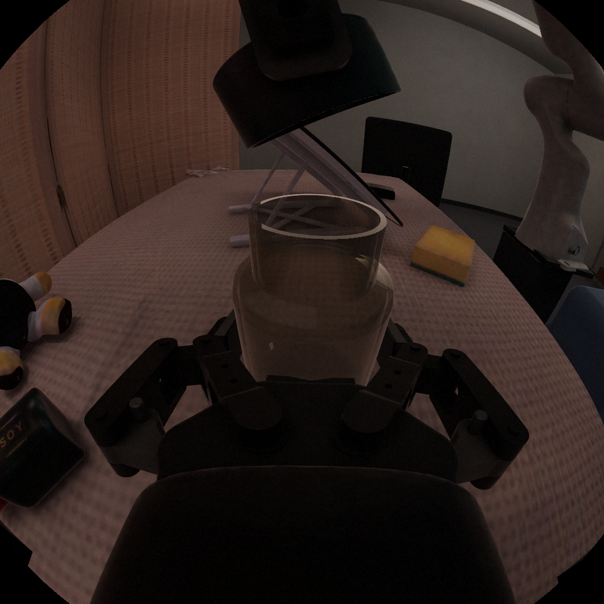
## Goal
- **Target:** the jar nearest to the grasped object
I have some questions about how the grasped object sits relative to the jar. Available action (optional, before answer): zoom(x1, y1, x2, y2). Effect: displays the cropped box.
zoom(200, 20, 460, 280)
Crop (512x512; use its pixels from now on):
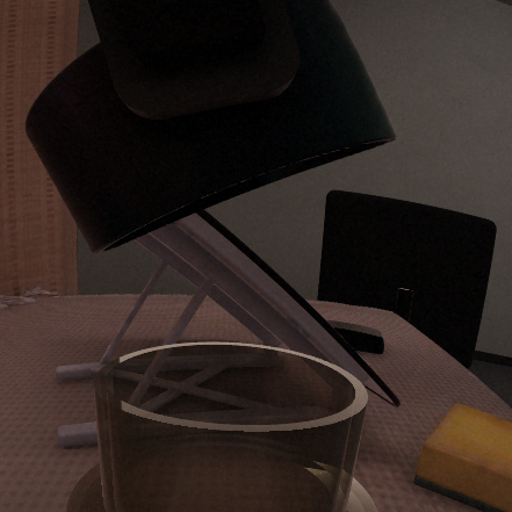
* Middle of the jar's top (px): [231, 375]
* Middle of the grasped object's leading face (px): [242, 189]
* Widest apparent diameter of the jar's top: 276 px
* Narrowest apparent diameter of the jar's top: 88 px
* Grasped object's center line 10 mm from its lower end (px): [219, 143]
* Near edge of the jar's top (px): [228, 430]
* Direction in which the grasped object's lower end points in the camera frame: [0.42, 0.73, 0.54]
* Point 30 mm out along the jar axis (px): [238, 228]
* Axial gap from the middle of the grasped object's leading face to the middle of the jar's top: 37.7 mm
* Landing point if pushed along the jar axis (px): [233, 374]
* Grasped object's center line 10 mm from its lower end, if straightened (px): [244, 139]
